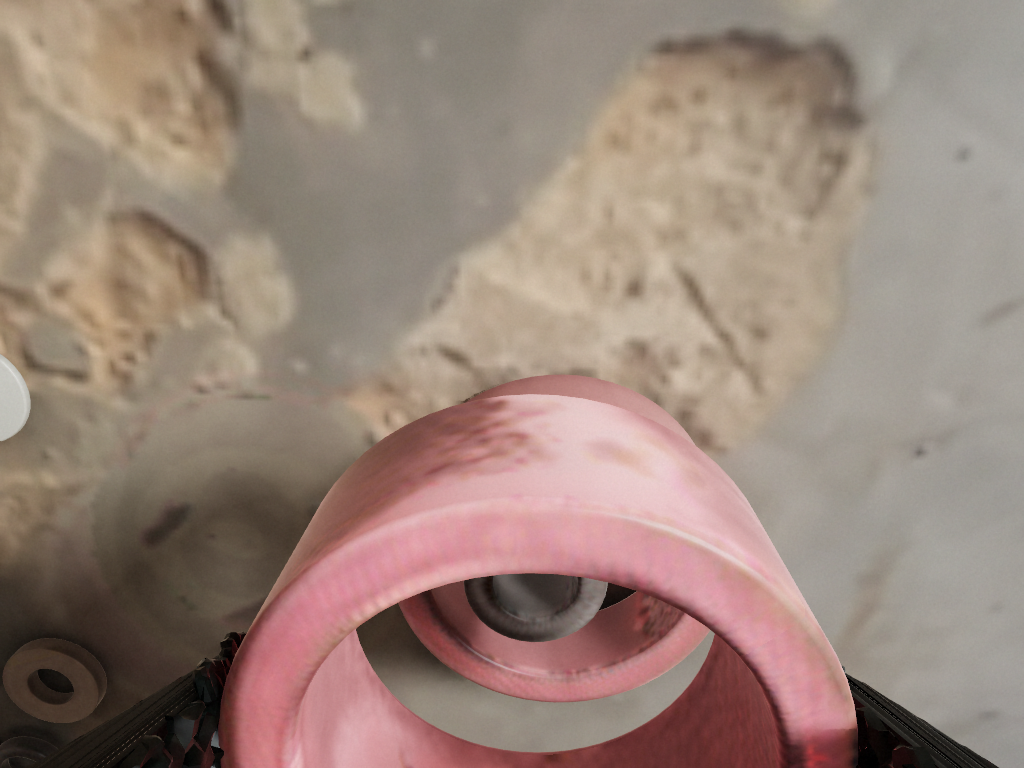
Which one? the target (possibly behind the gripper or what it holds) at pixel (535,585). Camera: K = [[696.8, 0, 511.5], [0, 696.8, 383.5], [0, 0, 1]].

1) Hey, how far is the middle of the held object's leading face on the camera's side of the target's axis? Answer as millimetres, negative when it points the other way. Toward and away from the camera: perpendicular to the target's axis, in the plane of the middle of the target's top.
16
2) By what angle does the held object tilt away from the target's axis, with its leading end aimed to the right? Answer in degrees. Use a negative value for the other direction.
1
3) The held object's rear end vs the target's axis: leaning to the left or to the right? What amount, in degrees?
1 degree left
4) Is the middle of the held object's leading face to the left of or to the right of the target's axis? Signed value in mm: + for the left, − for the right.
0
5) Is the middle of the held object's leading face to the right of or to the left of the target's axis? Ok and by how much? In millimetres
0 mm
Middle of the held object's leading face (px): (533, 612)
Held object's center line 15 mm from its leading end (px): (533, 688)
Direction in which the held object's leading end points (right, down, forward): [0.03, -0.34, 0.94]
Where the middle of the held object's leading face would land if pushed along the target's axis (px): (532, 512)
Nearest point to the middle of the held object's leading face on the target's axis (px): (537, 697)
